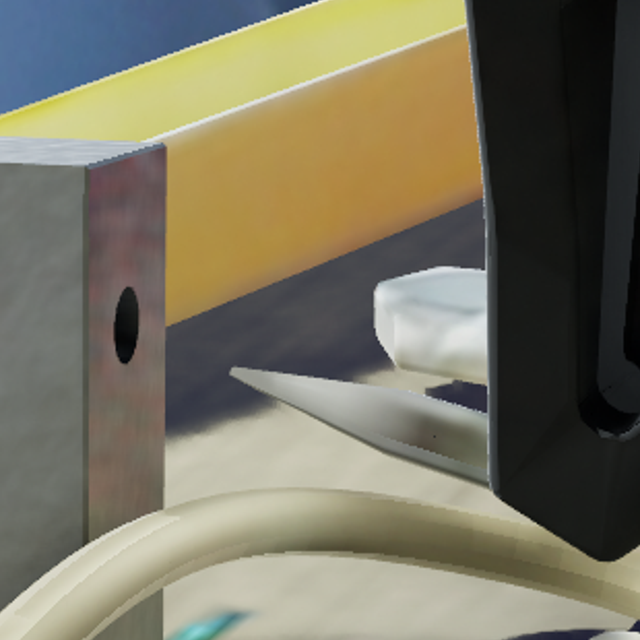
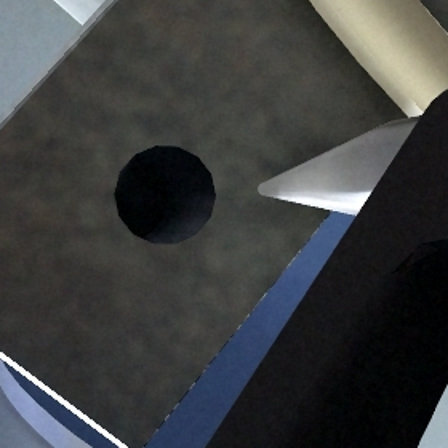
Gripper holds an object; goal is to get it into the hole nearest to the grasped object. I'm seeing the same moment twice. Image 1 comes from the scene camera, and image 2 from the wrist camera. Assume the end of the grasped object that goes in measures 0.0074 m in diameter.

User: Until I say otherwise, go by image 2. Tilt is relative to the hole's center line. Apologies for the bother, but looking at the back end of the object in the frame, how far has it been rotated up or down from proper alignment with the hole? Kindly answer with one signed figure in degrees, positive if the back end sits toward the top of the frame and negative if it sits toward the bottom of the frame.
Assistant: +2°
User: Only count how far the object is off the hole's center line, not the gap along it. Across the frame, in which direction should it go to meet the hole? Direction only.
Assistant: left
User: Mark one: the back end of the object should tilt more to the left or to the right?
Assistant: left
